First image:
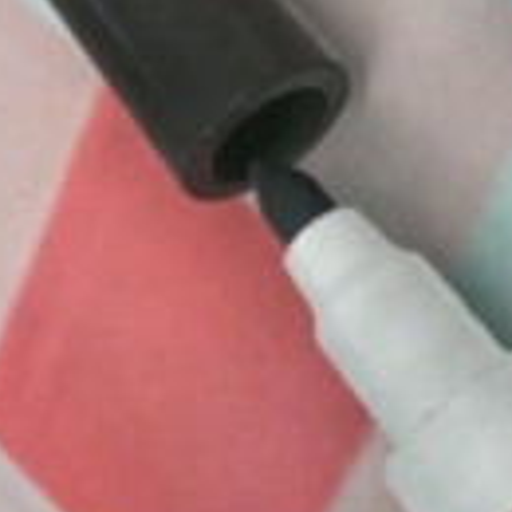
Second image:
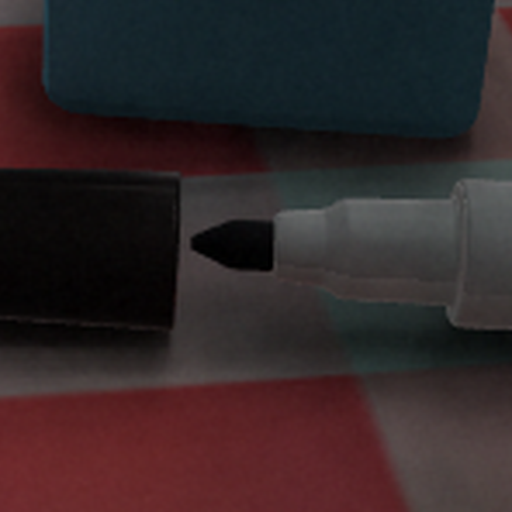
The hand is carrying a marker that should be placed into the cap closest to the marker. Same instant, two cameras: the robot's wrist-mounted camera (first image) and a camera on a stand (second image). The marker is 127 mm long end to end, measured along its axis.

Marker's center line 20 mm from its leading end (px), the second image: [391, 250]
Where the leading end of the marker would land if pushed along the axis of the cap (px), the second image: [178, 242]
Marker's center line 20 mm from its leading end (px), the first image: [410, 349]
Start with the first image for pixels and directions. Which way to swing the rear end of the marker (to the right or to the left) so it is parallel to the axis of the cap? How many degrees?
1 degree left
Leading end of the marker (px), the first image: [257, 159]
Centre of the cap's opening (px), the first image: [270, 135]
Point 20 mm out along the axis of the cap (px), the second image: [376, 260]
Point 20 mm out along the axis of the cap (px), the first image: [421, 323]
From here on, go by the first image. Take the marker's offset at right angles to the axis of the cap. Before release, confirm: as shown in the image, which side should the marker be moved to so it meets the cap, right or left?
Right
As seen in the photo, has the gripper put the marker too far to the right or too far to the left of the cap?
It has put it too far to the left.
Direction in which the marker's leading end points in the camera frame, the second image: [-1.00, -0.04, -0.01]
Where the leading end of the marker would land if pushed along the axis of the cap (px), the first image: [248, 147]
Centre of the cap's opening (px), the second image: [178, 250]
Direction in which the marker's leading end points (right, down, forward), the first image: [-0.64, -0.69, 0.34]
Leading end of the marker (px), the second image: [191, 242]
